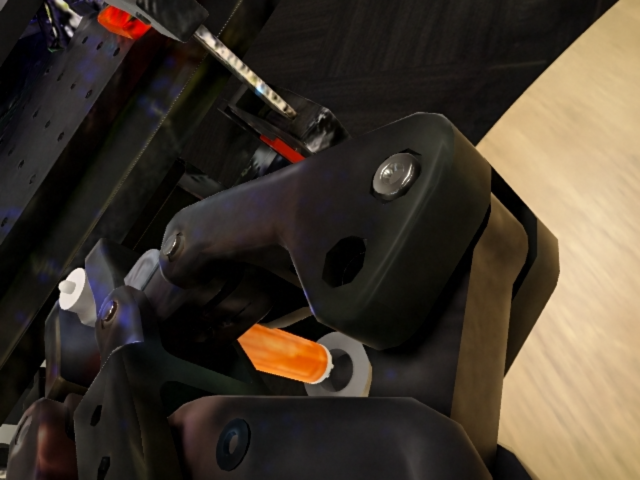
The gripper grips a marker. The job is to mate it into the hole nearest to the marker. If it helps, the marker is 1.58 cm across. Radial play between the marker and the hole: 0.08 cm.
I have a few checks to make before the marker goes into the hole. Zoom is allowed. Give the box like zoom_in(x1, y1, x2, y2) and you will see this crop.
zoom_in(180, 290, 360, 470)
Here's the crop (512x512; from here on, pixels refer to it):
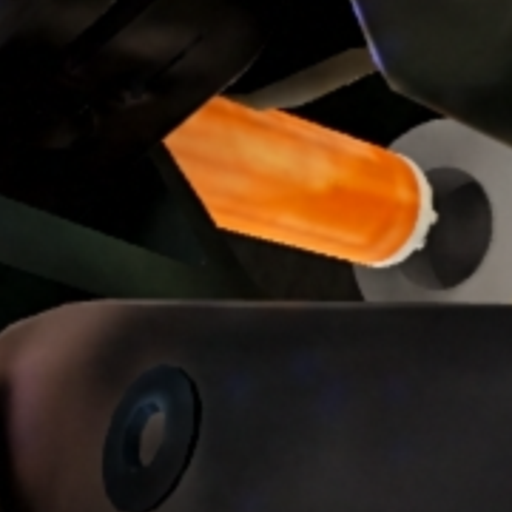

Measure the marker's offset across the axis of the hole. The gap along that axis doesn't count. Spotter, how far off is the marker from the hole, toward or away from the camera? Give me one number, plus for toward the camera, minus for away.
-5 mm

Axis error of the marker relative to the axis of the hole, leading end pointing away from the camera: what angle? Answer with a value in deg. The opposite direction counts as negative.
-2

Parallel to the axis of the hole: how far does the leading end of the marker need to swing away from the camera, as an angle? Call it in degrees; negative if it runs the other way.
2

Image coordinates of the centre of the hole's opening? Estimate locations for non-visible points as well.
(440, 227)

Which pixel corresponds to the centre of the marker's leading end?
(404, 215)

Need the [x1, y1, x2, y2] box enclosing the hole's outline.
[389, 166, 492, 290]

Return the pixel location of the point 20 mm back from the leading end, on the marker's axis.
(319, 189)

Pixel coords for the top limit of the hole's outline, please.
(457, 167)

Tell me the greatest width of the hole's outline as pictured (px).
125

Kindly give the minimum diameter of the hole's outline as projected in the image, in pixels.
101

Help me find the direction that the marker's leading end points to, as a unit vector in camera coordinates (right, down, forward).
[0.58, 0.37, 0.73]

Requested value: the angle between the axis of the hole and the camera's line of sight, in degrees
33

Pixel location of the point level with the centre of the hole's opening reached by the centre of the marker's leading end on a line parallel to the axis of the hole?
(410, 217)

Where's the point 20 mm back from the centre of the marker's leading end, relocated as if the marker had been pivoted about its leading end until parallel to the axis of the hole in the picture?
(323, 189)

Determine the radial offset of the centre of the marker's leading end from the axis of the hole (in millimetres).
5
